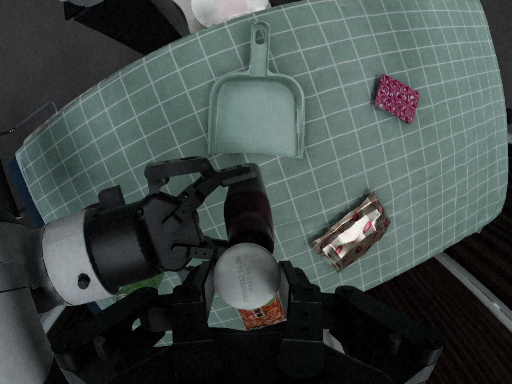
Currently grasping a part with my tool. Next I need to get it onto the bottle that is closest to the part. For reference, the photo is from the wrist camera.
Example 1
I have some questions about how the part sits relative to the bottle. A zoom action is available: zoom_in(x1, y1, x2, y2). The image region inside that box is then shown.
zoom_in(160, 200, 290, 330)
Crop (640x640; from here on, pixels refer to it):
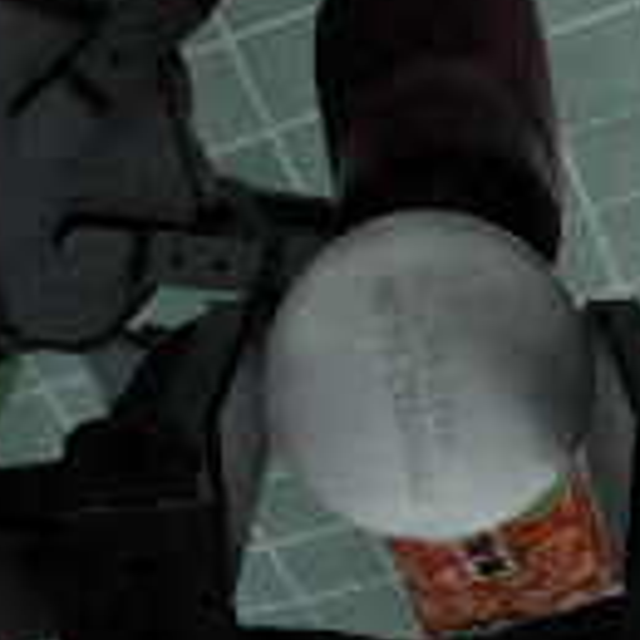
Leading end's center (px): x=428, y=363
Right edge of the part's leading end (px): x=584, y=354
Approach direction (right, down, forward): [-0.05, -0.32, 0.95]
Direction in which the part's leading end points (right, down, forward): [-0.03, 0.16, 0.99]
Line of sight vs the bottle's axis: 32°
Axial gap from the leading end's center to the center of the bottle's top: 26.6 mm
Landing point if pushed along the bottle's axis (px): x=425, y=257
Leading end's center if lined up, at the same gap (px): x=453, y=343

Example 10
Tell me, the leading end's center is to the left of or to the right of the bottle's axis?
Left

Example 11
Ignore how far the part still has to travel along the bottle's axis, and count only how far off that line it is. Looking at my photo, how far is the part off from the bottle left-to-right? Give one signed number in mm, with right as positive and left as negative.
-3.4 mm

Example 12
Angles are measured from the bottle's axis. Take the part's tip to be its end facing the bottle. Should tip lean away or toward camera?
toward

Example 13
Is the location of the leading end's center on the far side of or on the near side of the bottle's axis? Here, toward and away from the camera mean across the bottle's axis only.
Far side
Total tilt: 27°
